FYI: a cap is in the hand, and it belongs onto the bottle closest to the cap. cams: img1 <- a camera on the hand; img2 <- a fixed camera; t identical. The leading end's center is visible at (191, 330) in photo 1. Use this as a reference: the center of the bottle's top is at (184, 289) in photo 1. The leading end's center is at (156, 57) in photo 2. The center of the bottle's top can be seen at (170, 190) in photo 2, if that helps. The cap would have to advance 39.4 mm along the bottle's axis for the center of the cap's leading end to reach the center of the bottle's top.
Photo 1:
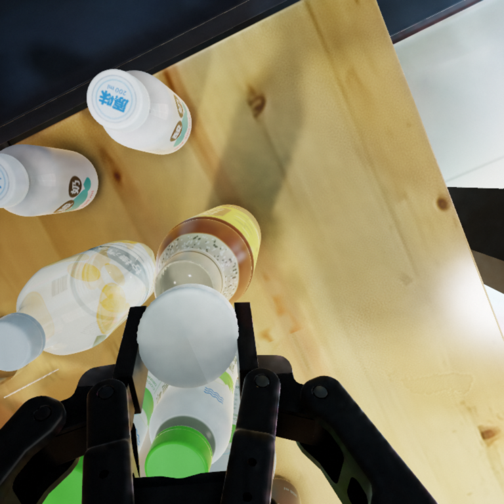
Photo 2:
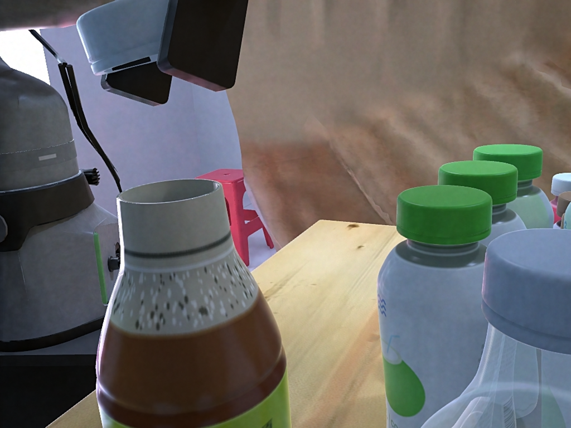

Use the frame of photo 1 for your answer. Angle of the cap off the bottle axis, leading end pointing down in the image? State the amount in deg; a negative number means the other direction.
10
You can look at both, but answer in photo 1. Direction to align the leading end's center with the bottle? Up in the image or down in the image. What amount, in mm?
6.7 mm up
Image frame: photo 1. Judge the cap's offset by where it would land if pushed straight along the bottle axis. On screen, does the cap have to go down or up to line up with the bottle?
Up
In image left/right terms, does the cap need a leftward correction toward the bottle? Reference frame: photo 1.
Yes
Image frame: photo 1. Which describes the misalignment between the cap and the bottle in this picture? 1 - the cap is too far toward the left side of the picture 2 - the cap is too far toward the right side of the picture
2
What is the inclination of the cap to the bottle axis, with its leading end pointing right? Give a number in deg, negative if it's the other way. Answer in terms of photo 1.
-6
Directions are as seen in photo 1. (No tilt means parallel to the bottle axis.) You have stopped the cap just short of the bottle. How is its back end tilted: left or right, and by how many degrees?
Right, 6°
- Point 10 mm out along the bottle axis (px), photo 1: (180, 295)
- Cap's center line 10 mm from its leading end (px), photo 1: (189, 335)
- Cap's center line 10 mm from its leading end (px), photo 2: (145, 24)
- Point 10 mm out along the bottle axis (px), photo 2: (166, 158)
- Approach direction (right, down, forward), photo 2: [0.06, 0.96, 0.28]
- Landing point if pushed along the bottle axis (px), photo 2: (173, 181)
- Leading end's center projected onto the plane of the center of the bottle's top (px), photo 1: (207, 302)
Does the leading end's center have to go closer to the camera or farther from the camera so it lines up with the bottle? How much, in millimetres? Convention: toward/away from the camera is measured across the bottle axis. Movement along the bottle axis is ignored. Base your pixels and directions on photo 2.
13.2 mm closer
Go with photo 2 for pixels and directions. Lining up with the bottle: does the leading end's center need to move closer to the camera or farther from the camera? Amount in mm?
13.2 mm closer
